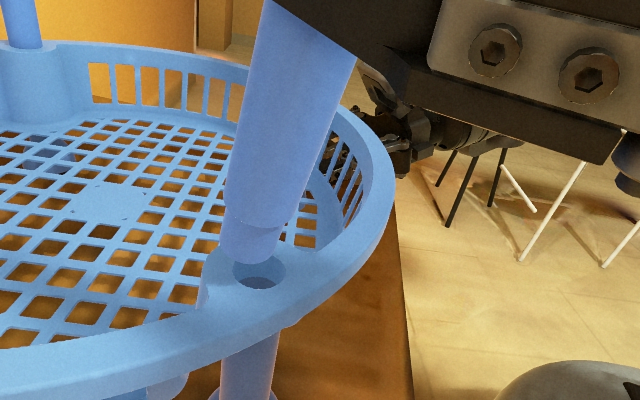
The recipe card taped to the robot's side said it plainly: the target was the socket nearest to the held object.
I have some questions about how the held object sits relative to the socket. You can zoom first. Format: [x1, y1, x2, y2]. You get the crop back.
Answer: [40, 50, 390, 400]
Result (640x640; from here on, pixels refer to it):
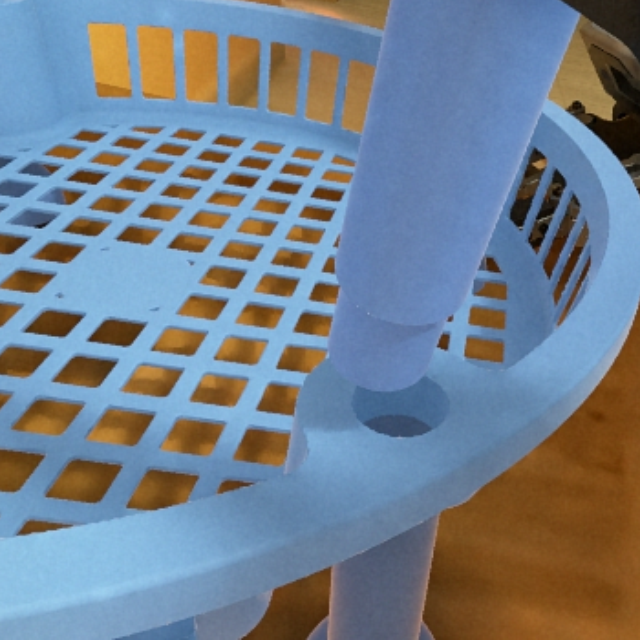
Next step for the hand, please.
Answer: Swing the held object's top 7.7° left and 12.8° to the far side, pivoting on its leading end. Shift the held object 4.9 mm right and 6.2 mm to the far side. Then push it straight in.
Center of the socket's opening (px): (400, 402)
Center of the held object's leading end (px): (379, 352)
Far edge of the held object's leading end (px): (385, 314)
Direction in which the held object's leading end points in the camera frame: [-0.31, 0.68, 0.67]
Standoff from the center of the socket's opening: 16.6 mm
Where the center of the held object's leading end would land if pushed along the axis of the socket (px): (372, 422)
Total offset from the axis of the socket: 7.9 mm
